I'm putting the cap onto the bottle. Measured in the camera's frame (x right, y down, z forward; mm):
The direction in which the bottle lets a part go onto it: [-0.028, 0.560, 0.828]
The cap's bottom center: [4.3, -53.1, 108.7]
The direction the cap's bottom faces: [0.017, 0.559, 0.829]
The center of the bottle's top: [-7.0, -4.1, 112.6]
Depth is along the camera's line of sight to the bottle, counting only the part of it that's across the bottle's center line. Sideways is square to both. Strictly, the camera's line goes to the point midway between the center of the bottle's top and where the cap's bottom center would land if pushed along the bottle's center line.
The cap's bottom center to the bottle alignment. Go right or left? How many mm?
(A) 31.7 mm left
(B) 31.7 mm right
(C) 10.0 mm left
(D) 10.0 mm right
C

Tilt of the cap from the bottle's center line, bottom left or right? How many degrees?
3 degrees right

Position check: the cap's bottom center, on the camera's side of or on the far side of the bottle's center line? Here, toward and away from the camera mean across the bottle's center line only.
Far side
